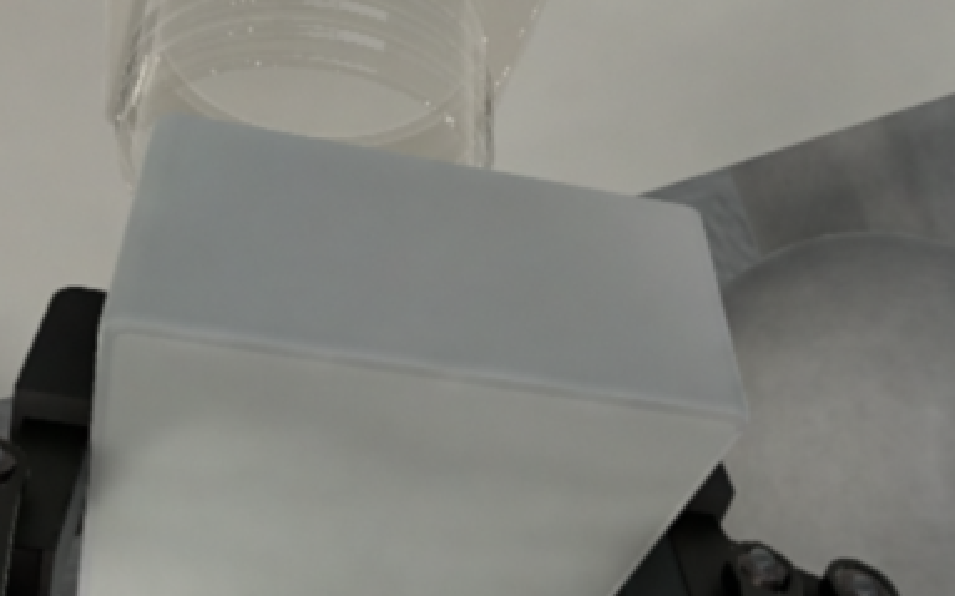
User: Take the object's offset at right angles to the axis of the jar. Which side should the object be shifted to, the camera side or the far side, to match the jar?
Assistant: The camera side, 2.7 mm.
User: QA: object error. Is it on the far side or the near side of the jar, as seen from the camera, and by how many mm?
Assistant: Far side, 2.7 mm
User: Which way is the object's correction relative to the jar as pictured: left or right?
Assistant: Left
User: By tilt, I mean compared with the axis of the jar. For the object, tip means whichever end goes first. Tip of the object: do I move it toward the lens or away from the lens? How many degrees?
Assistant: Toward the lens, 10.8°
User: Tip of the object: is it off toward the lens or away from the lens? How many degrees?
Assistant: Away from the lens, 10.8°
